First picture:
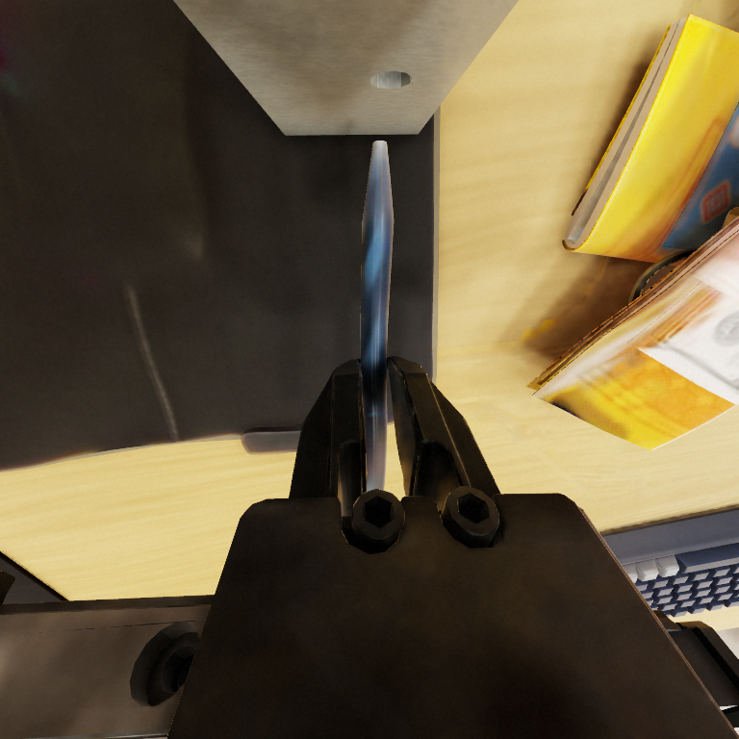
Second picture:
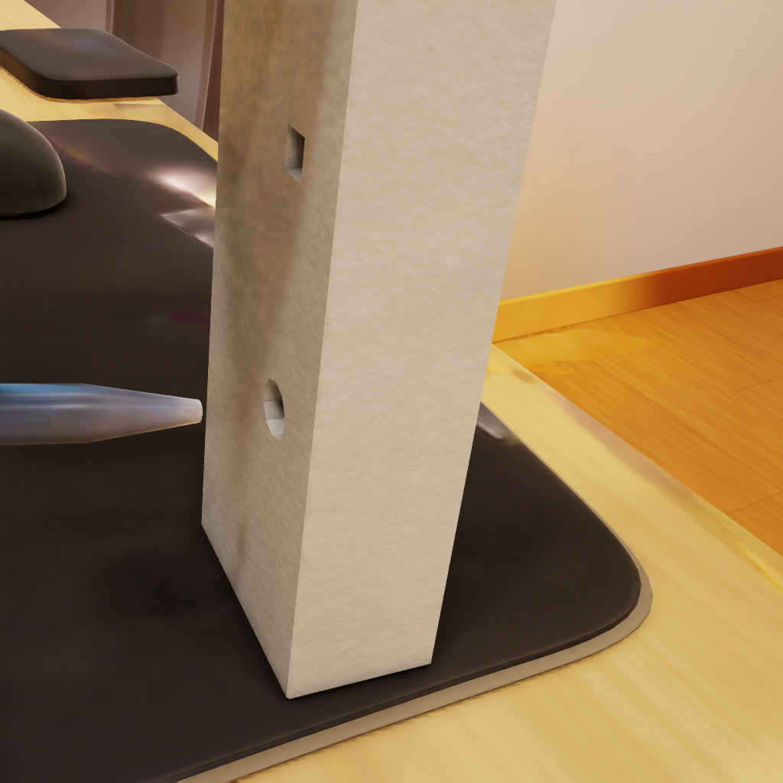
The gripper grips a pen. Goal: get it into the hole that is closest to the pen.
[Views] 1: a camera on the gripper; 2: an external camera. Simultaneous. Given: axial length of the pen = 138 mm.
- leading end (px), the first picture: (379, 142)
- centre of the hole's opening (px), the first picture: (390, 80)
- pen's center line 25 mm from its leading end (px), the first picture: (378, 240)
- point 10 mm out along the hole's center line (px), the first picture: (390, 129)
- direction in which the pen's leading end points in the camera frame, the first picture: [0.00, -0.92, -0.38]
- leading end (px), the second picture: (199, 411)
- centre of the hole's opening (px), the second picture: (273, 408)
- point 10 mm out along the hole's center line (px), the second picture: (219, 415)
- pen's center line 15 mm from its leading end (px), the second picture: (112, 413)
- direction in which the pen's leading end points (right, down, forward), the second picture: [0.89, -0.02, 0.45]
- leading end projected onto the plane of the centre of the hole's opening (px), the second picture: (268, 402)
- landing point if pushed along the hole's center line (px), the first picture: (379, 81)

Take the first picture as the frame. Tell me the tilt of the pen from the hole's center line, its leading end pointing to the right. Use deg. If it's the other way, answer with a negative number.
1

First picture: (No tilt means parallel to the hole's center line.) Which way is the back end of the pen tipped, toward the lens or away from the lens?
Toward the lens

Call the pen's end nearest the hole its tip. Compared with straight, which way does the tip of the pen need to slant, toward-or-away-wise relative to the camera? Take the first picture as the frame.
Toward the camera

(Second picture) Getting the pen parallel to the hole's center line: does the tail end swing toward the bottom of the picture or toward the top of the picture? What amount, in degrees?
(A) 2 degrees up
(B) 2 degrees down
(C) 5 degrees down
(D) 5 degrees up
C
